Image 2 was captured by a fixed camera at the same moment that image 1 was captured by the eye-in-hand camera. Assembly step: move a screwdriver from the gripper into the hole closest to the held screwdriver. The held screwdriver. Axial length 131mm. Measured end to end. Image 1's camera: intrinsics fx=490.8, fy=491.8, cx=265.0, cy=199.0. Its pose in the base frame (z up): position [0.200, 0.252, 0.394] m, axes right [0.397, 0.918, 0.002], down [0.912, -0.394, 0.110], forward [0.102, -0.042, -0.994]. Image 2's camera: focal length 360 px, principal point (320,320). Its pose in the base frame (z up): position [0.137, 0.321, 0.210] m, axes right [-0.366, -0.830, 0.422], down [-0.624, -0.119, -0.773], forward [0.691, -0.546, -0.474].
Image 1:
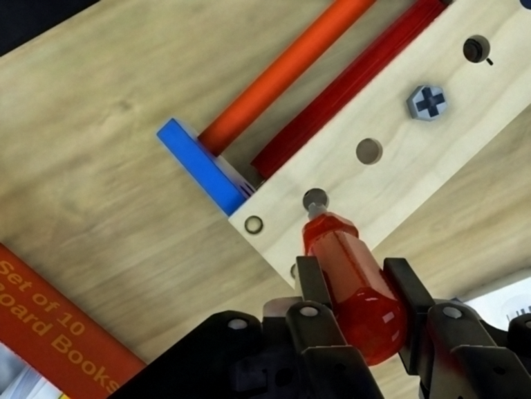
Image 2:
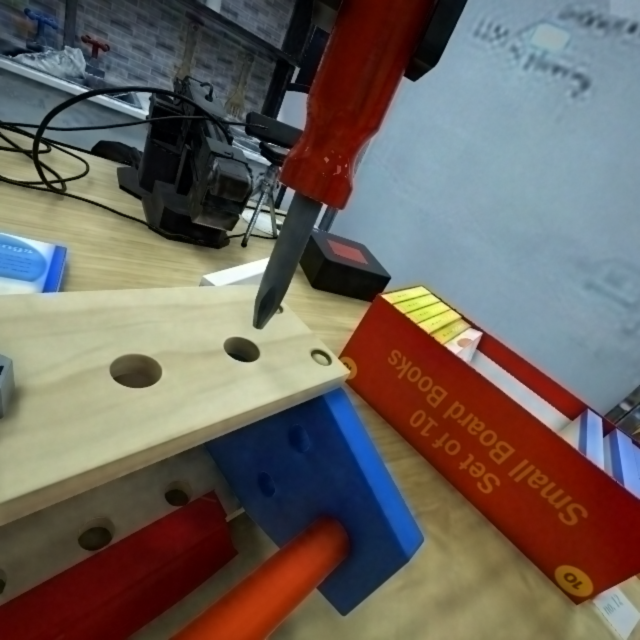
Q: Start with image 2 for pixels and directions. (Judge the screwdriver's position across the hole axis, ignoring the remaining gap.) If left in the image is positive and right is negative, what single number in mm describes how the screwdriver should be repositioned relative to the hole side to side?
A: +2 mm
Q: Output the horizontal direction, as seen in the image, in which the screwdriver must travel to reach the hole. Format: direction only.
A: left
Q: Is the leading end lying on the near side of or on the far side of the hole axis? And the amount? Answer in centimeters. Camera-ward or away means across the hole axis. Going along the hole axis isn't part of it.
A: Far side, 0.1 cm
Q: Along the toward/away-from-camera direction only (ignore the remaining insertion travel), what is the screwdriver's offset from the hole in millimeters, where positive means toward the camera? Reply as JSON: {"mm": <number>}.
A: {"mm": -1}
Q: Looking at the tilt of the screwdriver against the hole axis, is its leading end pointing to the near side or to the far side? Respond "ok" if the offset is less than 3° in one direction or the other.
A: Near side
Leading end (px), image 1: (314,205)
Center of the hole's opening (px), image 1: (316,201)
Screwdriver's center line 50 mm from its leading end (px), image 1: (327,237)
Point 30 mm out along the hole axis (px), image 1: (322,208)
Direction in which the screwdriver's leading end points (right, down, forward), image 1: [-0.02, -0.26, 0.96]
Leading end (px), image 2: (257,327)
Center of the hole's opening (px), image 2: (242,348)
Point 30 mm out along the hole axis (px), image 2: (268,287)
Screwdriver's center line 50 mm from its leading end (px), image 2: (307,203)
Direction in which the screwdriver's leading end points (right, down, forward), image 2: [-0.40, 0.85, 0.34]
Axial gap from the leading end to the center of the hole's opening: 1.1 cm
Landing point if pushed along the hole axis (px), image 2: (247,348)
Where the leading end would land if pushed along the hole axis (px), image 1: (312,203)
